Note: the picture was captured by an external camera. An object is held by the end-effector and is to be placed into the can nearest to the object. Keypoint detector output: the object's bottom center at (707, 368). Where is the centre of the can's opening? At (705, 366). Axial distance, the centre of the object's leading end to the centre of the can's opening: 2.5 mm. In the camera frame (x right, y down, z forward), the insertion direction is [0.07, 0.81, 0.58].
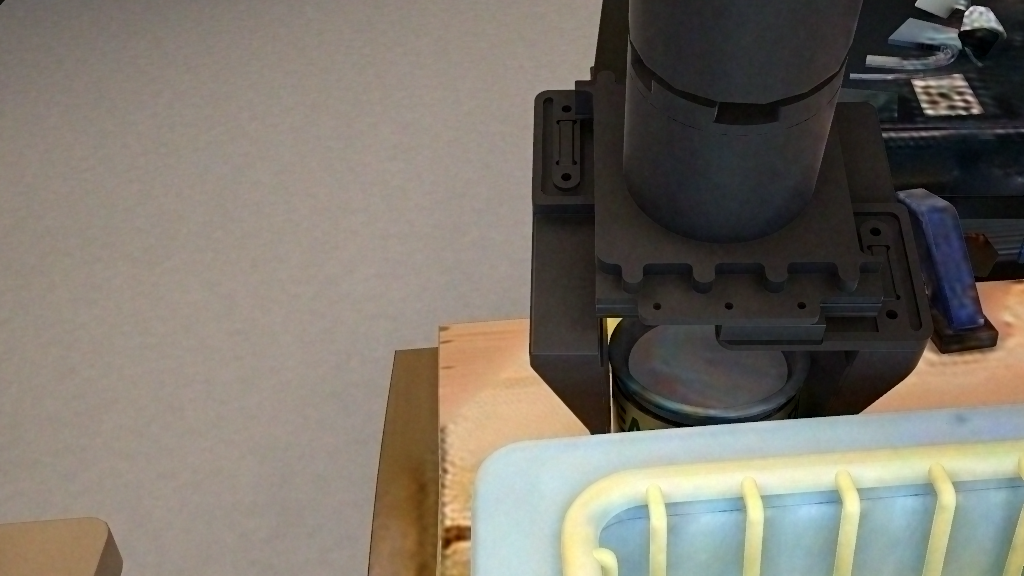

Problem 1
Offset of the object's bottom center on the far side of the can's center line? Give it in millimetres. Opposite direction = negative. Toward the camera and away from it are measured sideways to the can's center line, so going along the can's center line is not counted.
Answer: -4.2
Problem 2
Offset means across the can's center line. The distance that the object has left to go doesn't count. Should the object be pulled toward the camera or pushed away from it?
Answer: pushed
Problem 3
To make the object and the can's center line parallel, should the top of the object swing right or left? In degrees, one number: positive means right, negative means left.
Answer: -1
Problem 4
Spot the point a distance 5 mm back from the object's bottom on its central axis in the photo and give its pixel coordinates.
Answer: (707, 357)
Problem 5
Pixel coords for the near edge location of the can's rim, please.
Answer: (702, 428)
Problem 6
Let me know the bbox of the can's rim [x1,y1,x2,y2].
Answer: [615, 313, 797, 427]
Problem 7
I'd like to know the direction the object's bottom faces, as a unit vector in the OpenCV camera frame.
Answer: [0.05, 0.81, 0.58]
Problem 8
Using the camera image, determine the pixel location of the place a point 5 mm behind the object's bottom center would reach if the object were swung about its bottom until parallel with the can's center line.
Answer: (707, 357)
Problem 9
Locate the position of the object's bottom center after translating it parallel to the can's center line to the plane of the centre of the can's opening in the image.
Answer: (706, 374)
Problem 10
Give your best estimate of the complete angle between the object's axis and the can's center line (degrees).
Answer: 1
